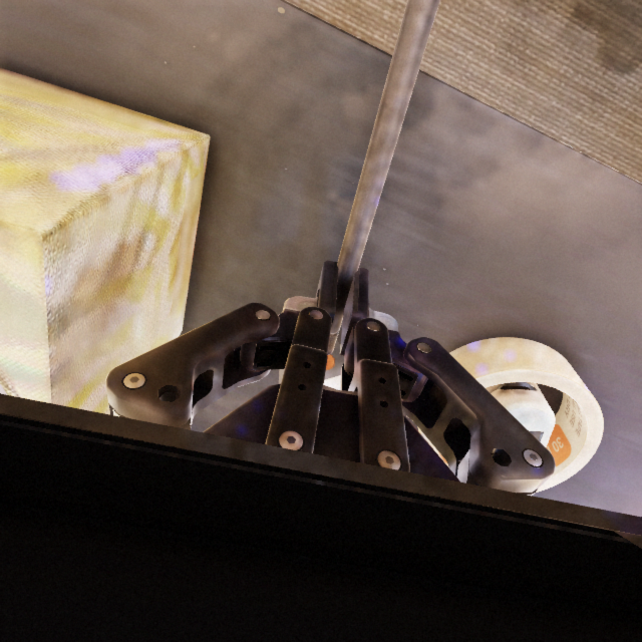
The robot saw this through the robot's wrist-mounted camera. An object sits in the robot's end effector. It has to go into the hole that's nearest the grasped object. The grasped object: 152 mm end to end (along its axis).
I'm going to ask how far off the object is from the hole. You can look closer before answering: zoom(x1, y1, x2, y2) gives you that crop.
zoom(260, 310, 370, 420)
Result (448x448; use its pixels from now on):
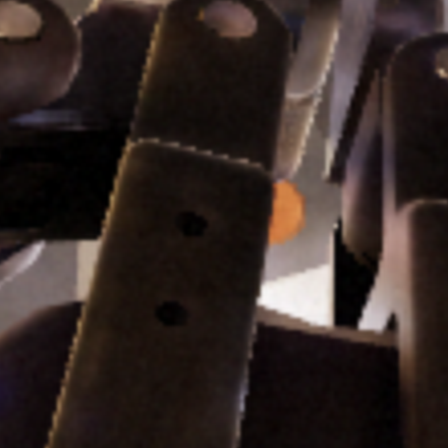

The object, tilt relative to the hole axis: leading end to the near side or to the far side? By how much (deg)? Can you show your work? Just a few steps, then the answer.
Leading end at (259, 161)
10 mm back along its center line: (276, 102)
If it were straight, that would be at (268, 103)
The difference has a component of 3.0 px to the far side
At about 5.91 px/mm, that's 3.0 / 5.91 = 0.5 mm
Its tail end leans asin(0.5 / 10) = 3° that way, so its leading end points to the near side
Answer: 3 degrees to the near side

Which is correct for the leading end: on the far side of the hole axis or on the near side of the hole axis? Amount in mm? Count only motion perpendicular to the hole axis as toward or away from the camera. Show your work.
Leading end at (259, 161), hole at (248, 204)
Gap along the axis ≈ 2.7 mm
Pushed straight in, it lands at (257, 176)
Its miss has a component of 29.0 px to the far side
Scale that way ≈ 6.03 px/mm
Offset = 29.0 / 6.03 = 4.8 mm
Answer: 4.8 mm to the far side

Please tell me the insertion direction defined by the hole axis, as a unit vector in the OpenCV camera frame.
[-0.10, 0.73, 0.68]

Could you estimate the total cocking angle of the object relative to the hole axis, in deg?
6
